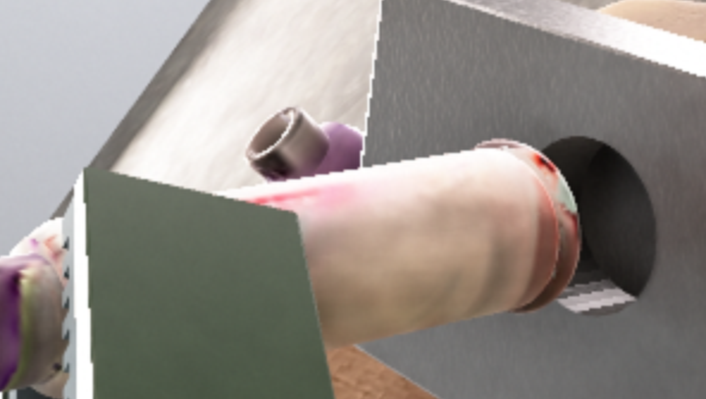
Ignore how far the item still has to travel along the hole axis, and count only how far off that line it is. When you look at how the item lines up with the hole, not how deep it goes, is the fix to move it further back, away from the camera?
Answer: Yes
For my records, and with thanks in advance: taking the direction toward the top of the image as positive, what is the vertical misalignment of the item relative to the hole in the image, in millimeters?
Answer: +1.6 mm
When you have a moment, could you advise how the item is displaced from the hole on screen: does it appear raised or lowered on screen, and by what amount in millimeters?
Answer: Raised, 1.6 mm
